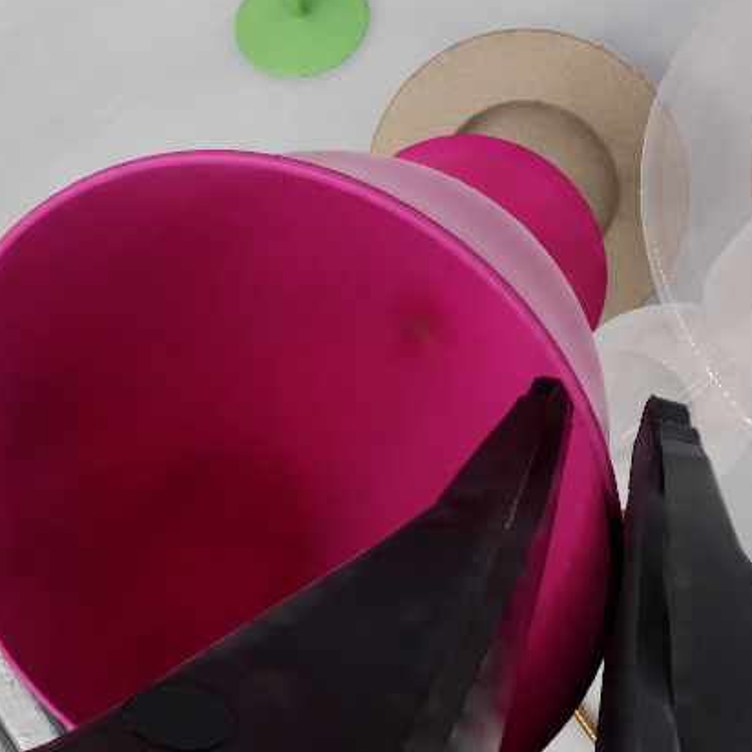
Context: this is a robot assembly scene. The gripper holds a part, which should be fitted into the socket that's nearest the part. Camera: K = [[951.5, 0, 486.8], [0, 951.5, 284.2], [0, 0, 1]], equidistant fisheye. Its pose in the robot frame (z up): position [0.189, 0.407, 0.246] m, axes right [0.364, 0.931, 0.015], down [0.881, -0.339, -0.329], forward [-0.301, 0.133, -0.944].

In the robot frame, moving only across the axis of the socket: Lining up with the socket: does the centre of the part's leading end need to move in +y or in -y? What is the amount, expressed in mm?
+y, 1.5 mm

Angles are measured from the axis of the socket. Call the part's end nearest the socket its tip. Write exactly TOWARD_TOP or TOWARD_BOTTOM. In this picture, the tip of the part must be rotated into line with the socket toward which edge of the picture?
TOWARD_TOP

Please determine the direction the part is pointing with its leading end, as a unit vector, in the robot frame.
[-0.40, 0.32, -0.86]

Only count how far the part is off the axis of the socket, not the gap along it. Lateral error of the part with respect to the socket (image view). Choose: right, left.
Left

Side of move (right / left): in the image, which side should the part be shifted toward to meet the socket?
Right

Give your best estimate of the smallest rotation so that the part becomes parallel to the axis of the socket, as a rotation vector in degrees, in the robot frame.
[2, 4, 1]
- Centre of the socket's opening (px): [525, 193]
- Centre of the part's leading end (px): [467, 274]
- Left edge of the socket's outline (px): [432, 191]
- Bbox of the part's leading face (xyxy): [333, 134, 607, 408]
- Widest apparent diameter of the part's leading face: 278 px
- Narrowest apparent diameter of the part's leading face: 269 px

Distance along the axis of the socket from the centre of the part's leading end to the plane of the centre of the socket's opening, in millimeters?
Hard to tell when looking along the axis: about 126 to 167 mm. A side view would settle it.
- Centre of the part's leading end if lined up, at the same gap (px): [474, 277]
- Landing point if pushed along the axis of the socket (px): [520, 191]
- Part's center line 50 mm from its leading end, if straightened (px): [431, 328]
